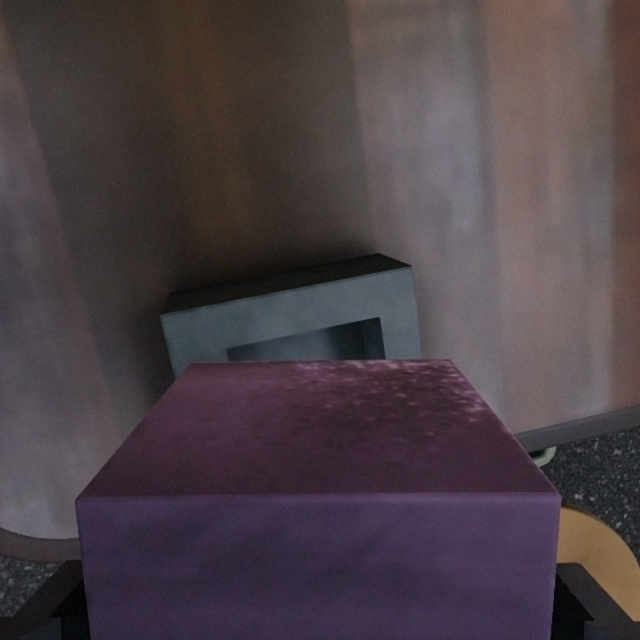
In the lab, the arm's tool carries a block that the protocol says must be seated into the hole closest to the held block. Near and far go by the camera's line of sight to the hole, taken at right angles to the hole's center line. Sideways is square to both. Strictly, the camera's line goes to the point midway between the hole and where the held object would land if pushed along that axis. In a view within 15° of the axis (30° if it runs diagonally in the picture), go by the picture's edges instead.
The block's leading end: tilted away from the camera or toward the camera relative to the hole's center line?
away

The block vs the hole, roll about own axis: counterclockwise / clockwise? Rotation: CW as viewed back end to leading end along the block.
clockwise

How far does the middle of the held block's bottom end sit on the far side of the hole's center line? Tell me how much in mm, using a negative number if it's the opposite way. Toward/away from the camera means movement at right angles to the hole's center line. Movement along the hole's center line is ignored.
-15.0

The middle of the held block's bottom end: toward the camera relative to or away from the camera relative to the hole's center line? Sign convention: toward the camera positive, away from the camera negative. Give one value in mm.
15.0

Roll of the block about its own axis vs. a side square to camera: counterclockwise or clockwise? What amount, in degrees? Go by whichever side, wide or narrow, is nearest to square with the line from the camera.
counterclockwise, 2°

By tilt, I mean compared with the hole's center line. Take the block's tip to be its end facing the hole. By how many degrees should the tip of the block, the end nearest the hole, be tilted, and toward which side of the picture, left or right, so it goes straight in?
10° to the left

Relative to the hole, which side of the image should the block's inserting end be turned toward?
Left
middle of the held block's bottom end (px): (322, 480)
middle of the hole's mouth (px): (315, 407)
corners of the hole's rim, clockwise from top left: (221, 349), (380, 316), (399, 459), (253, 495)
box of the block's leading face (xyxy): [189, 357, 452, 591]
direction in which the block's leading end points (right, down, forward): [0.01, -0.21, 0.98]
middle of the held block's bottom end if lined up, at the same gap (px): (371, 530)
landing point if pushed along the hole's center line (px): (283, 373)
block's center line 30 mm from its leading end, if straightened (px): (360, 585)
